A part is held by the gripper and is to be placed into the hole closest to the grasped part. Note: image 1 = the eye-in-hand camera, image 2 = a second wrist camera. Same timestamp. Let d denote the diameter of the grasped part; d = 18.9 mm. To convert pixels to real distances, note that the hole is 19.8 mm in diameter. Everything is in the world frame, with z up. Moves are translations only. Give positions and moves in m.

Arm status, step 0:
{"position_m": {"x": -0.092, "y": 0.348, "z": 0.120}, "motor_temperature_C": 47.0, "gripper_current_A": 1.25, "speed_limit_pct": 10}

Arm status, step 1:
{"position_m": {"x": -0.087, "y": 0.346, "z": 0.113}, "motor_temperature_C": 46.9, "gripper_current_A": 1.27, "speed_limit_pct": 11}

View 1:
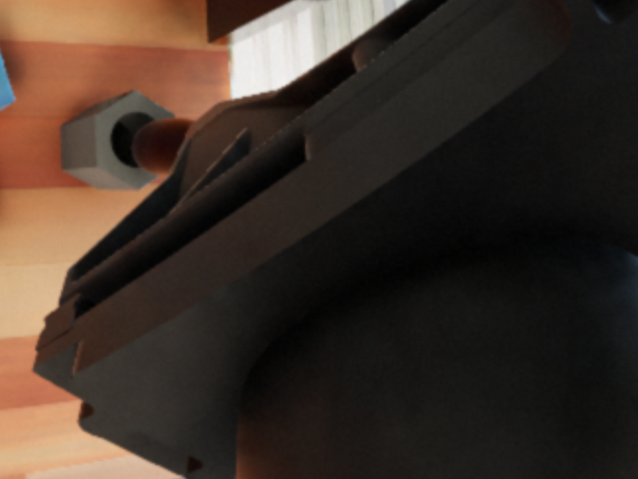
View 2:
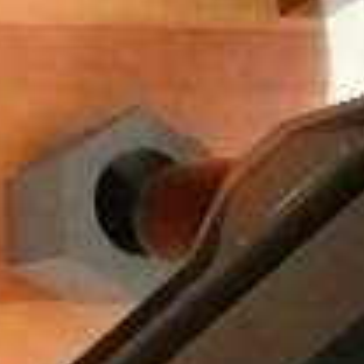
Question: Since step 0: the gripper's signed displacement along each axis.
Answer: {"x": 0.005, "y": -0.002, "z": -0.007}
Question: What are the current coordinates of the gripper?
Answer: {"x": -0.087, "y": 0.346, "z": 0.113}
